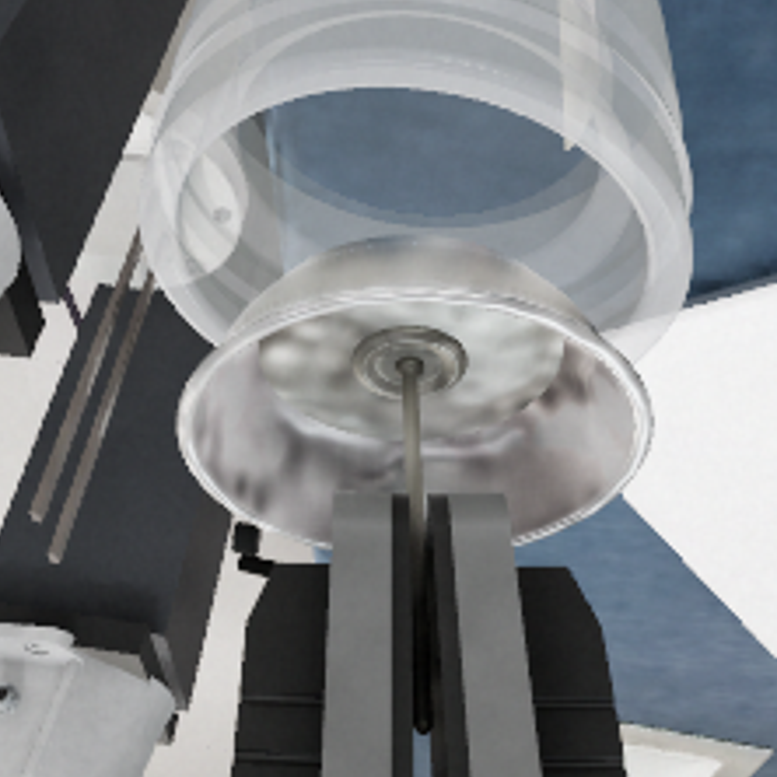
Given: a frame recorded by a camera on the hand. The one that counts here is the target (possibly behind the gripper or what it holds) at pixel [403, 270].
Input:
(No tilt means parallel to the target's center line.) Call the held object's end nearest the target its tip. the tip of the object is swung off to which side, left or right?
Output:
left
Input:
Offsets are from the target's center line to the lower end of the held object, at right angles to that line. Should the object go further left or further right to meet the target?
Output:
left
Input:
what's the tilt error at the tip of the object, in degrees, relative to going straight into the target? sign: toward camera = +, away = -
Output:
-2°
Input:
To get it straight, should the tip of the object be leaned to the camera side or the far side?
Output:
Lean it 2° to the camera side.
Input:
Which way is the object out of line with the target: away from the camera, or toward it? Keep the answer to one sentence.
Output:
It is out of line away from the camera.
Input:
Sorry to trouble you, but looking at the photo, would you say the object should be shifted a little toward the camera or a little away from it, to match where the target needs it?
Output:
toward
